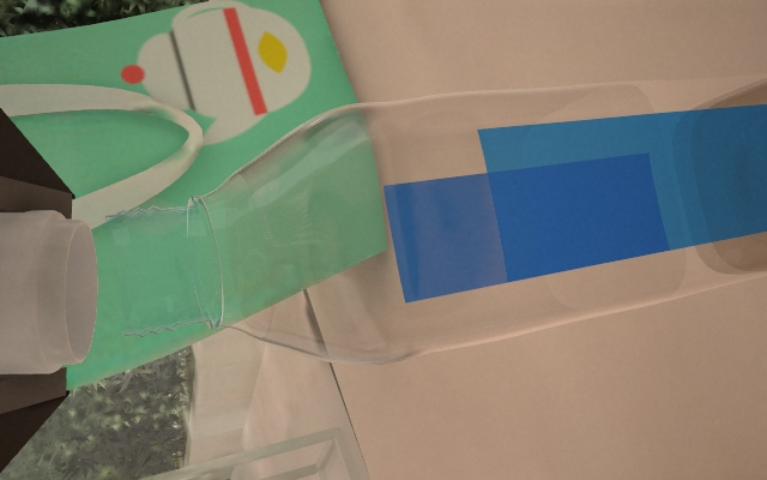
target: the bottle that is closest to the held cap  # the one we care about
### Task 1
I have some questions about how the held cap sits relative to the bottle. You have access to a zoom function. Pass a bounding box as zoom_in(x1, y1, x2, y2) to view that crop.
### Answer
zoom_in(0, 150, 290, 440)
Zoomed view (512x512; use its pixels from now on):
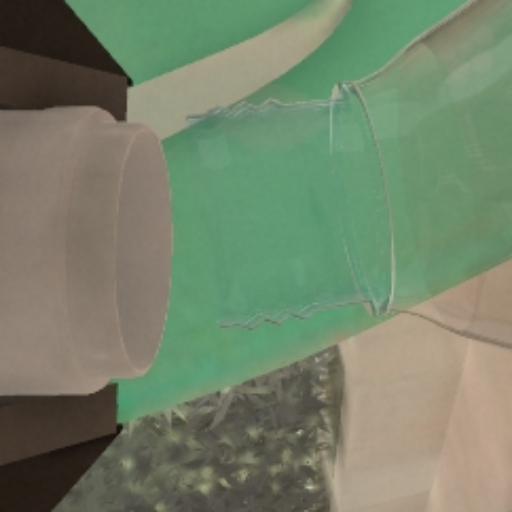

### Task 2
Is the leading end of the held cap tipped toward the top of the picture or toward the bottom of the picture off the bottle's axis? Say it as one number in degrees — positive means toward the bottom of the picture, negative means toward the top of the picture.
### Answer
9

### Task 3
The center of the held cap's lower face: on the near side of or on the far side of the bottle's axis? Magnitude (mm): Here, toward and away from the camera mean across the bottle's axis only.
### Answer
Hard to tell from this view: somewhere between 10.0 mm to the near side and 5.0 mm to the far side. I'd look again from closer, or from another side.

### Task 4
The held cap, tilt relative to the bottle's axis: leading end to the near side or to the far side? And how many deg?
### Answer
13° to the near side

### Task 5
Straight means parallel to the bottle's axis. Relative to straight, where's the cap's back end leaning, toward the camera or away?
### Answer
It's leaning away from the camera.
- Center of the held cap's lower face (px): [146, 248]
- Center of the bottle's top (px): [221, 219]
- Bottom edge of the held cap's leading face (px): [144, 376]
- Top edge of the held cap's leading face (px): [147, 121]
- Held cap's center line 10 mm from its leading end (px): [52, 249]
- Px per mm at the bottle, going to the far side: 0.6
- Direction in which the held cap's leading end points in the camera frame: [0.98, 0.00, 0.18]
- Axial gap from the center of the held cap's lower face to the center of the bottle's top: 8.6 mm
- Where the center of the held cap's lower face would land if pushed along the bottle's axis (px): [224, 236]
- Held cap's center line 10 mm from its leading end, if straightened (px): [49, 263]
